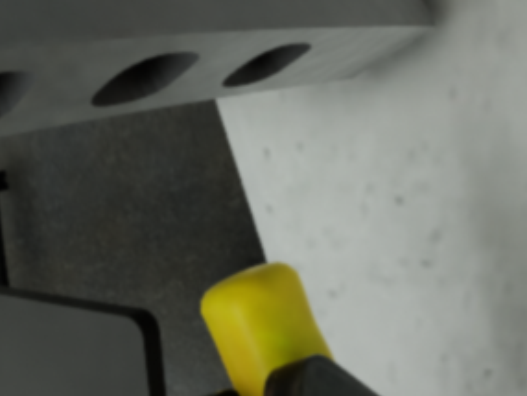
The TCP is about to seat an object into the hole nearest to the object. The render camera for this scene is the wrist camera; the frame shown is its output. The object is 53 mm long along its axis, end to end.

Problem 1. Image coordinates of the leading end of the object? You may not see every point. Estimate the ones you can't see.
[240, 273]
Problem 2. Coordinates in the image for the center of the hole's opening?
[145, 79]
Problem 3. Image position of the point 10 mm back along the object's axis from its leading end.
[269, 338]
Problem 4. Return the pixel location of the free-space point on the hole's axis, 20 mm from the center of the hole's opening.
[204, 209]
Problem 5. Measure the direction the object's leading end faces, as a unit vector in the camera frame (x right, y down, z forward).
[-0.41, -0.91, 0.00]
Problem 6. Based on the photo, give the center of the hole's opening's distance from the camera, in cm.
10.0 cm
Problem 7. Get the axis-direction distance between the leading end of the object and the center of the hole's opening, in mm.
29.7 mm
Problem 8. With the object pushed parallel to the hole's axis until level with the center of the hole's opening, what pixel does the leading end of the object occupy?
[154, 84]
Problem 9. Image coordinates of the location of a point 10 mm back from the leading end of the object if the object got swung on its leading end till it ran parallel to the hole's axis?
[270, 339]
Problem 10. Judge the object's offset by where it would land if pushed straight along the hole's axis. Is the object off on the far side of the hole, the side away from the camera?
Yes
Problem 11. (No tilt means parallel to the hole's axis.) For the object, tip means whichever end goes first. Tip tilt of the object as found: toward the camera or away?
As found, the tip is tilted 5° toward the camera.
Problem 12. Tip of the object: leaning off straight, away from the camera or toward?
Toward
